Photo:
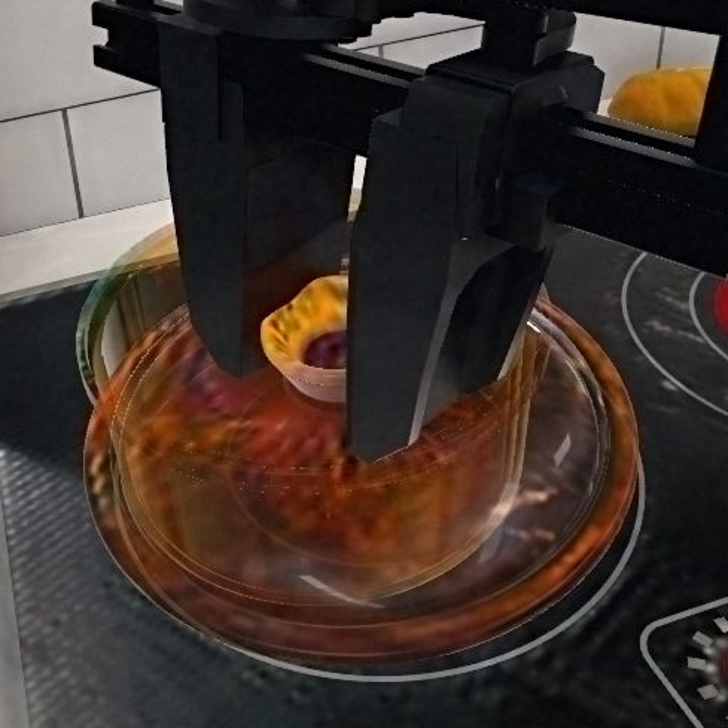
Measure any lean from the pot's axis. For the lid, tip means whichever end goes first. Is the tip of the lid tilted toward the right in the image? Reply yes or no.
yes
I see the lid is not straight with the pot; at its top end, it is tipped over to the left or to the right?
It is tipped to the left.
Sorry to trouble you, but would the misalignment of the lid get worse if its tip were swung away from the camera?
Yes
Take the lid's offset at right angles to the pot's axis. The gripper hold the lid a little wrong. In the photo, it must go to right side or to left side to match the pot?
Left side
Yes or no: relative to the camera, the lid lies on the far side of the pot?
No
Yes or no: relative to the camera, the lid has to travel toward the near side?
No
